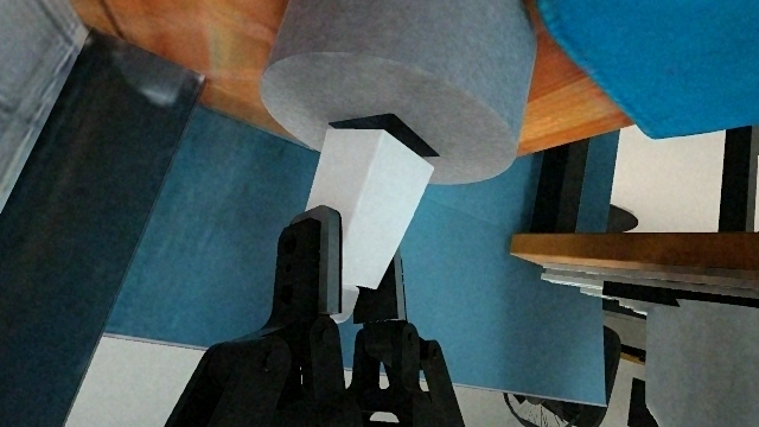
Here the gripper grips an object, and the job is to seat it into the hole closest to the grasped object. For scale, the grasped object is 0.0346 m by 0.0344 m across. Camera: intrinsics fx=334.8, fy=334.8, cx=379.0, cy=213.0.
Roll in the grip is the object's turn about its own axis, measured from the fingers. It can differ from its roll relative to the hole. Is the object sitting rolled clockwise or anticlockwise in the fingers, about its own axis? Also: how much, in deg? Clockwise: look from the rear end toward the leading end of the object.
2° anticlockwise

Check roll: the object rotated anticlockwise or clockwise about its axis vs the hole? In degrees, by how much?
2° anticlockwise

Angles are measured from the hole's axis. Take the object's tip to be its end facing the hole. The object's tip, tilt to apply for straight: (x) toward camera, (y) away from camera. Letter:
y

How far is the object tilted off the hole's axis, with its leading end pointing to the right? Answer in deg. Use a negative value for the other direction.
4

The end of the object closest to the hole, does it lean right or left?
It leans right.
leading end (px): (381, 147)
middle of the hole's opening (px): (384, 139)
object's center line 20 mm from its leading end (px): (365, 192)
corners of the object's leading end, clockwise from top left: (325, 127), (384, 128), (436, 167), (379, 161)
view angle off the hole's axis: 67°
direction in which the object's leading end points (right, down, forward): [0.33, -0.94, 0.08]
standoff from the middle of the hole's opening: 3.7 mm
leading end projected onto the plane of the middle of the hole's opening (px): (383, 139)
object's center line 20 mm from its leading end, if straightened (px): (368, 192)
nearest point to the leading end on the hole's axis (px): (382, 147)
